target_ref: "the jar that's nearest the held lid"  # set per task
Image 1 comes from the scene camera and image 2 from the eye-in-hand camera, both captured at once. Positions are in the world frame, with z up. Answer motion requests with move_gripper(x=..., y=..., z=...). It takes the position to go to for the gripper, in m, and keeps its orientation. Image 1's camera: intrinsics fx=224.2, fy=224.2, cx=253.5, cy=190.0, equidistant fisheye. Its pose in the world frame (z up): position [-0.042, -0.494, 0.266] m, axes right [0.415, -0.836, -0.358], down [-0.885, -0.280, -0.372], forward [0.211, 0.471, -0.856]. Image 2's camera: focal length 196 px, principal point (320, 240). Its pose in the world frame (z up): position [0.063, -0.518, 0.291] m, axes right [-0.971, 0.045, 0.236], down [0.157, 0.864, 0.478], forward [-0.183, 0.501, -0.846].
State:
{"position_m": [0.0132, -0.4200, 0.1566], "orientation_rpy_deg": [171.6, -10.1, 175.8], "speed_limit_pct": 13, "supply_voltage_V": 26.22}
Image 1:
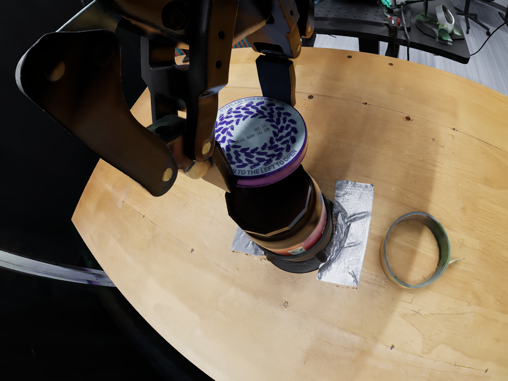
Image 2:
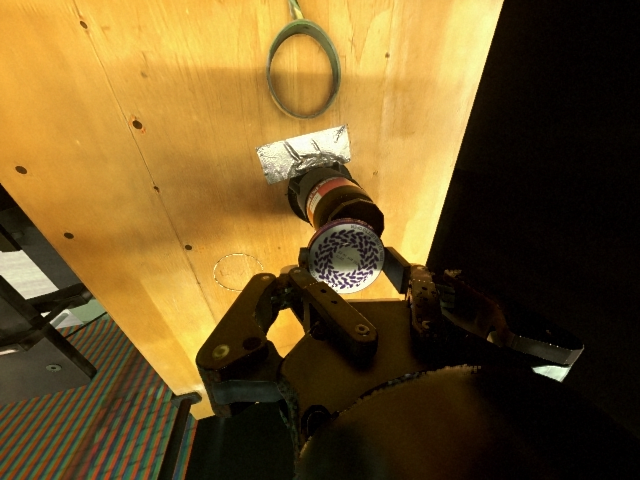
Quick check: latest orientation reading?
[171.6, -10.1, 175.8]
